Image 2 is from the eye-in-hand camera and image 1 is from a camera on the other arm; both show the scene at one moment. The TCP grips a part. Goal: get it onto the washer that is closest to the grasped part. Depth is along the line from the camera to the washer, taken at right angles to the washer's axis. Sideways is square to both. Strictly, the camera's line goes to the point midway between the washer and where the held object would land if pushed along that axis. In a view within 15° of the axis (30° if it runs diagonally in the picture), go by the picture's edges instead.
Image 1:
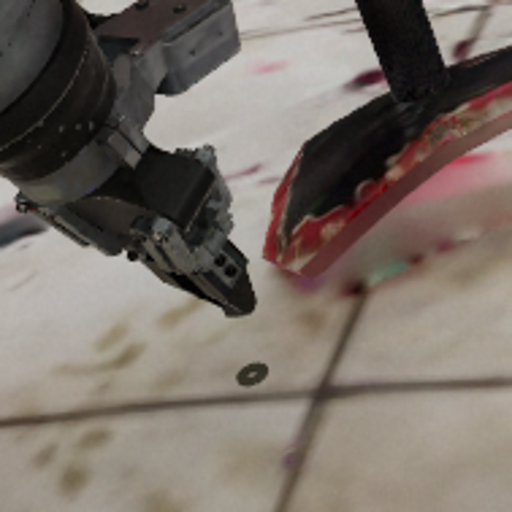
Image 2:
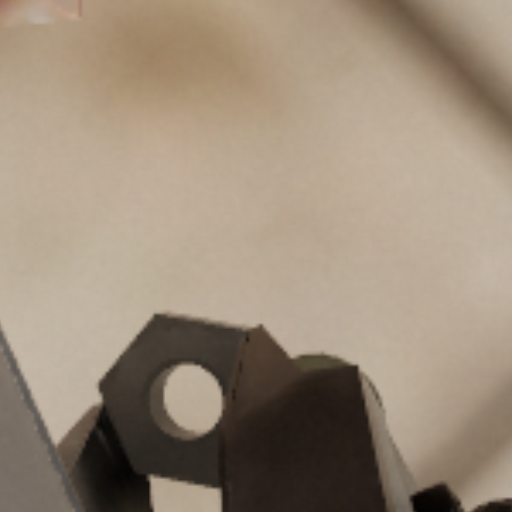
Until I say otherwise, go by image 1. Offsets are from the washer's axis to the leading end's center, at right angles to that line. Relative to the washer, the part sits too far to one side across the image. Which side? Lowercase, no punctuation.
right
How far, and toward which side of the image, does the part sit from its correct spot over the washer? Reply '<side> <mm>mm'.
right 6mm
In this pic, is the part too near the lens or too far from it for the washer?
Too far
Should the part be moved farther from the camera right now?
No
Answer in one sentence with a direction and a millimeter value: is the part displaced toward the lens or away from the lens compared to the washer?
It is displaced 5 mm away from the lens.
